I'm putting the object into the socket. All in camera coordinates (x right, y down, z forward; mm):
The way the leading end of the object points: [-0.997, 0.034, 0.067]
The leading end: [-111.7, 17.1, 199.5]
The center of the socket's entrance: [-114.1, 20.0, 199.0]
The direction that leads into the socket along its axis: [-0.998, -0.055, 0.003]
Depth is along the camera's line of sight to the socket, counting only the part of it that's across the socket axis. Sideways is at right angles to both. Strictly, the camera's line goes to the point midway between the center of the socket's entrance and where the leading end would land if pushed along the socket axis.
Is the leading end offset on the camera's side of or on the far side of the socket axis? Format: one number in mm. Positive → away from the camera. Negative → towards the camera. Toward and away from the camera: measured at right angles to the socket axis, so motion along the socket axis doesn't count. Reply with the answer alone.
0.1

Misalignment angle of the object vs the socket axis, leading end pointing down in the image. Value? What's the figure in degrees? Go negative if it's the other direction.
5

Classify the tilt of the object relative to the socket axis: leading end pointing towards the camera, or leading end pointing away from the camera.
Away

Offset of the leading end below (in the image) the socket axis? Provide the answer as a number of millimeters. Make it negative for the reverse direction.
-3.0
